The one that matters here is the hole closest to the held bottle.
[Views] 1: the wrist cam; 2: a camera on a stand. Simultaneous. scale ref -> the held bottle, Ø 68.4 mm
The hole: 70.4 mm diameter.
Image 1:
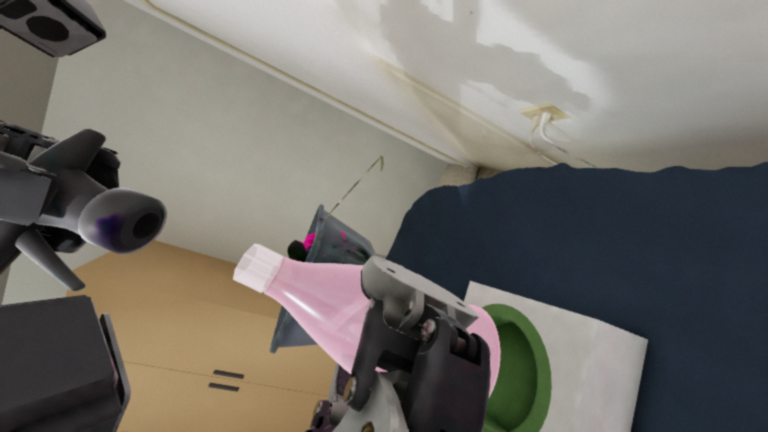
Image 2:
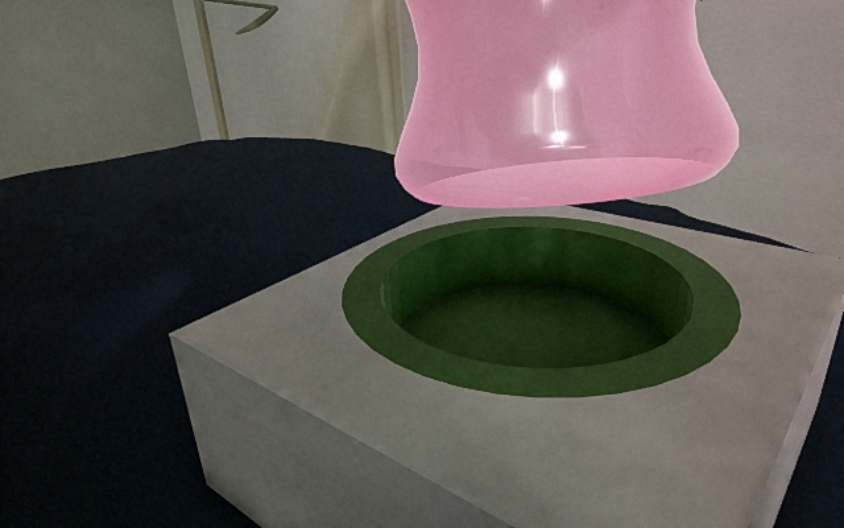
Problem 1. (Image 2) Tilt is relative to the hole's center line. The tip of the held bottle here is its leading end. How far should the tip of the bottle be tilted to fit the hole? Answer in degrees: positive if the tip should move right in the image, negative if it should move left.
-6°

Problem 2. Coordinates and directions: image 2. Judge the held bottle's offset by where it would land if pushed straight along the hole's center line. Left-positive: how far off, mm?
-5.0 mm

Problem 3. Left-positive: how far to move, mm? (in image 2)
5.0 mm

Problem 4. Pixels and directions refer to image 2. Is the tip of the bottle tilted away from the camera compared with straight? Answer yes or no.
no

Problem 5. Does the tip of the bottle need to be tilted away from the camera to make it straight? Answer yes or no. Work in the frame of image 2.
yes

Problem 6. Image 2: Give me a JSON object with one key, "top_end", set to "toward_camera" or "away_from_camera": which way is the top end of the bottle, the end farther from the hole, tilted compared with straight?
{"top_end": "away_from_camera"}
